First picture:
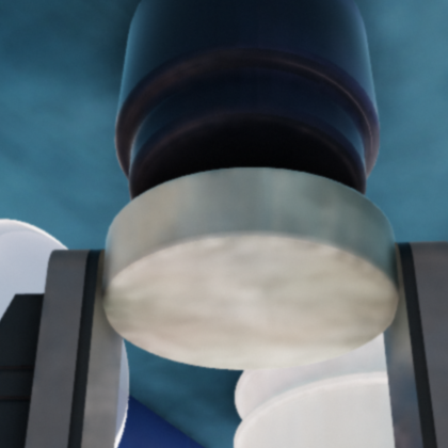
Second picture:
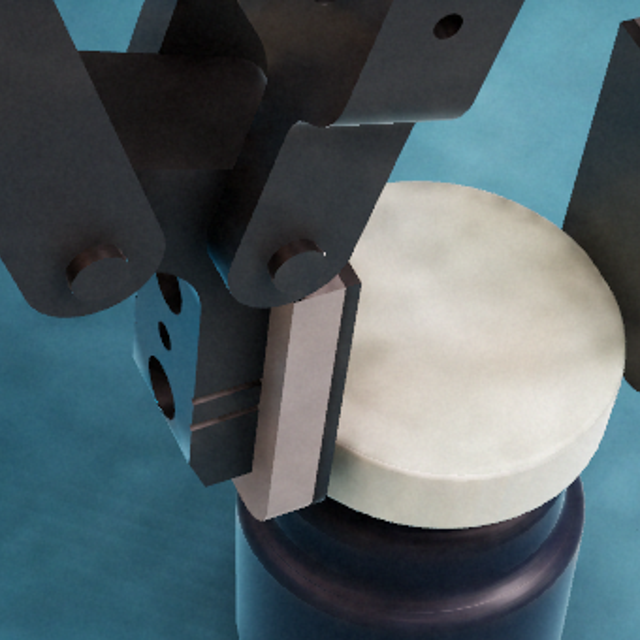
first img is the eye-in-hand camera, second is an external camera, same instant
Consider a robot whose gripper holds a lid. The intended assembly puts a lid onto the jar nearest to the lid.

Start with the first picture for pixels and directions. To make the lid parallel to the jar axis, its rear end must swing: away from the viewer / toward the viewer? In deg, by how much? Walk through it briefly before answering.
If it were straight, the lid would be seen about 51° from end-on
It's seen about 60° from end-on
Its rear end leans 60 - 51 = 9° away from the viewer, so its leading end points toward the viewer
Final answer: 9° toward

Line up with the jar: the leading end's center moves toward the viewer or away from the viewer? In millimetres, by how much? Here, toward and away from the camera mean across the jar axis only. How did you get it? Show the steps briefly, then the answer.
The first picture: leading end at (249, 248), jar at (247, 201)
The second picture: leading end at (428, 378), jar at (418, 429)
Let g be the gap along the axis, d the offset away from the first picture's camera, and s the offset to the right in the first picture
s ≈ 0.3 mm
In the first picture it looks 6.5 mm out along the axis: 0.75 g + 0.66 d = 6.5
In the second picture it looks 5.6 mm out along the axis: 0.69 g - 0.63 d + 0.36 s = 5.6
Solving: g = 8.3 mm, d = 0.4 mm
Final answer: 0.4 mm toward

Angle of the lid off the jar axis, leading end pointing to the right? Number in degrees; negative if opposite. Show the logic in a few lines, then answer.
Leading end at (249, 248)
10 mm back along its center line: (250, 312)
If it were straight, that would be at (250, 306)
The difference has a component of 0.3 px to the right
At about 7.47 px/mm, that's 0.3 / 7.47 = 0.0 mm
Its rear end leans asin(0.0 / 10) = 0° that way
Final answer: 0
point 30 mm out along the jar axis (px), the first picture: (247, 381)
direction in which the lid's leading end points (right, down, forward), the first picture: [0.00, -0.87, 0.50]
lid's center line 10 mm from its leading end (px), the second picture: (441, 321)
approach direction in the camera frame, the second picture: [-0.10, 0.68, 0.73]
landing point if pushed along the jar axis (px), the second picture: (423, 430)
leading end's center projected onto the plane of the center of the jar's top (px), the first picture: (249, 203)

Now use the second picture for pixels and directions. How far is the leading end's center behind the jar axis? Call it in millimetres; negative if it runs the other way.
-0.2
